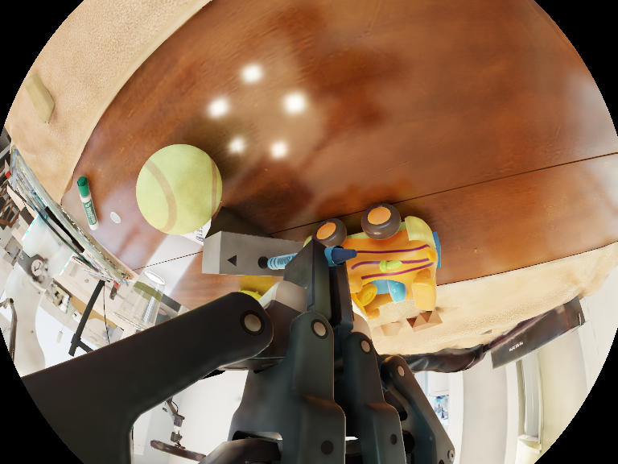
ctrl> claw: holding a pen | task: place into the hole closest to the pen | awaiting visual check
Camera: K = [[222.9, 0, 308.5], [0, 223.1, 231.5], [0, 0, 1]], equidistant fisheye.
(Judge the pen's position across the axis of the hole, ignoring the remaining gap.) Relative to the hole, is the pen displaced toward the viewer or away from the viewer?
Away from the viewer
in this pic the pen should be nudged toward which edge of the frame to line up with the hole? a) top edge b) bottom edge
a
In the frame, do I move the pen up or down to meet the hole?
up
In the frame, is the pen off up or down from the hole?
down
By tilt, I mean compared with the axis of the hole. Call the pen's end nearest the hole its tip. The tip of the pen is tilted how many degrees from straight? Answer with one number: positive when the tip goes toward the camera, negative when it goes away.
-11°
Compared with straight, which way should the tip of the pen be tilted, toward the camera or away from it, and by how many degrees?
Toward the camera, 11°
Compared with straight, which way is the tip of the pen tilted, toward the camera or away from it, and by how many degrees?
Away from the camera, 11°
